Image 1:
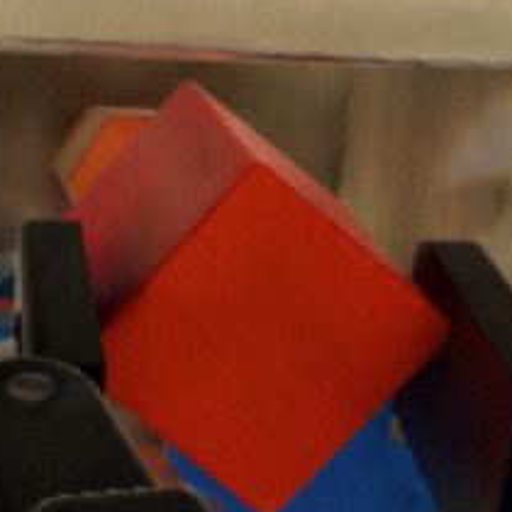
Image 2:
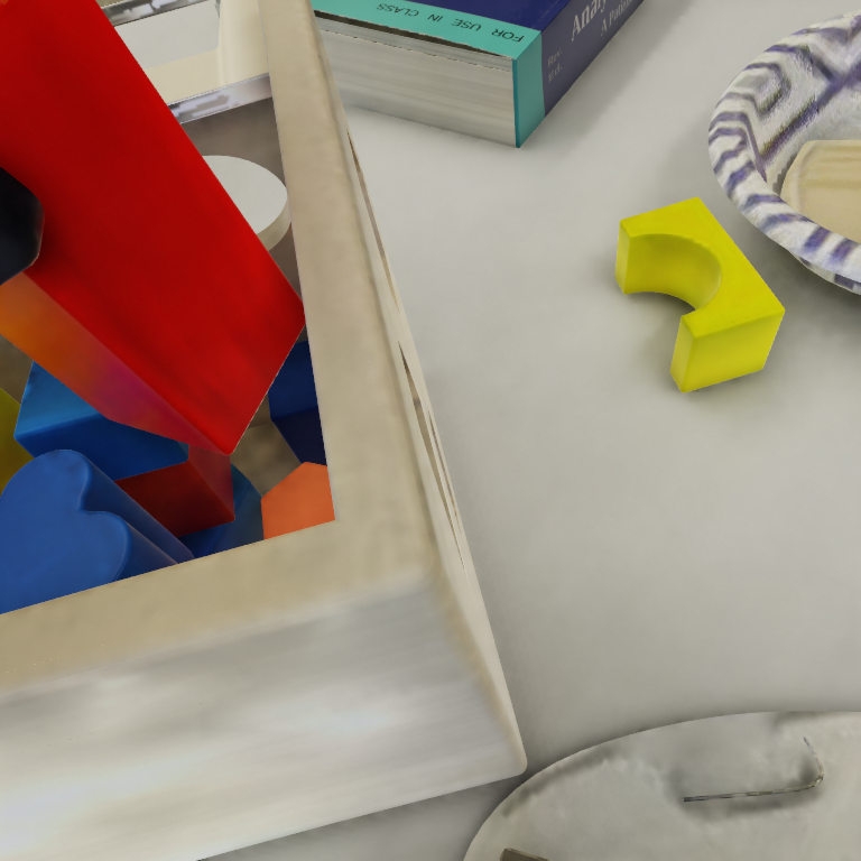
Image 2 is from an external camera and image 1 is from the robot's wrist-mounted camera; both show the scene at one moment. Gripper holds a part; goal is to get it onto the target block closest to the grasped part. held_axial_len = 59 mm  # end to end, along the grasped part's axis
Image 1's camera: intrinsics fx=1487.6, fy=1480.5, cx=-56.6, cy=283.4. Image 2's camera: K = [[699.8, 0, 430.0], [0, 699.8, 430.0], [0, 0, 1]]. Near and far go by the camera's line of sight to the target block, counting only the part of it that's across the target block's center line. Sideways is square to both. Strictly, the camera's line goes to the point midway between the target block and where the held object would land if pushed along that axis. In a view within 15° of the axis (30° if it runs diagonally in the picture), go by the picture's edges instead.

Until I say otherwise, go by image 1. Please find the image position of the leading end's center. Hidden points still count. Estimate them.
(194, 216)

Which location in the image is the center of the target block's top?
(147, 184)

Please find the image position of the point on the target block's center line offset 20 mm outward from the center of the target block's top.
(163, 195)

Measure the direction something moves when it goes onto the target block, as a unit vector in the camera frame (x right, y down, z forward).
[0.01, -0.15, 0.99]

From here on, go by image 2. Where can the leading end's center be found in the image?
(210, 367)

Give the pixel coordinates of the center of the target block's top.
(310, 508)

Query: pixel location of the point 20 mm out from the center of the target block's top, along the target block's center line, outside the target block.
(280, 467)

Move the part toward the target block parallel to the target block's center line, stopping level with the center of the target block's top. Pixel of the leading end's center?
(311, 507)

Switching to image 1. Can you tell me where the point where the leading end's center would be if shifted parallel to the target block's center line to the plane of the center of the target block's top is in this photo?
(146, 184)

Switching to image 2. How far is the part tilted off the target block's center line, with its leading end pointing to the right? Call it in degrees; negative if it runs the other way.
6.7

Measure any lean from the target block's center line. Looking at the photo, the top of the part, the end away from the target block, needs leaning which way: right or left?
right
